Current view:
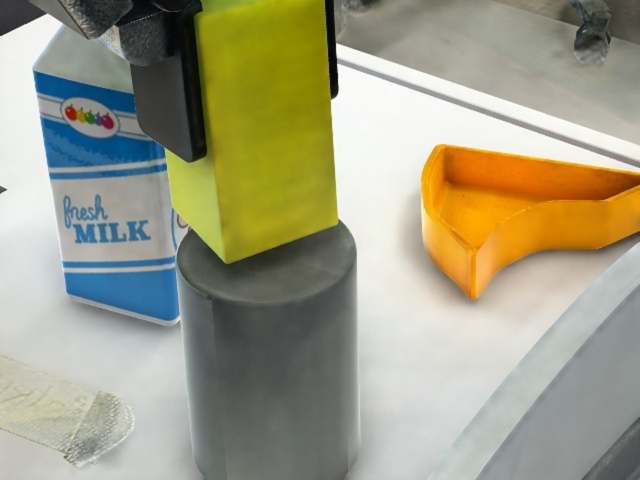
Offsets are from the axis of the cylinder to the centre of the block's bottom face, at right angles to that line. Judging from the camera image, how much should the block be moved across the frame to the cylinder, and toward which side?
1.9 mm toward the right

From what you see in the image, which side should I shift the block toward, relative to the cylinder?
The right

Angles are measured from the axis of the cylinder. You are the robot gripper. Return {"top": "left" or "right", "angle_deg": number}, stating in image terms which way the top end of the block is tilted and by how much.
{"top": "left", "angle_deg": 2}

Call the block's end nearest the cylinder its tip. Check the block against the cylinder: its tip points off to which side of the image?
Right

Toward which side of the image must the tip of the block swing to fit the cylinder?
Left

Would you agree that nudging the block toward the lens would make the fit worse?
No

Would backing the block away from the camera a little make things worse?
Yes

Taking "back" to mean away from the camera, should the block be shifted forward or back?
forward

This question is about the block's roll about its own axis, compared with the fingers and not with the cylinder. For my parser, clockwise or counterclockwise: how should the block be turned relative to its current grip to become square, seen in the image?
counterclockwise
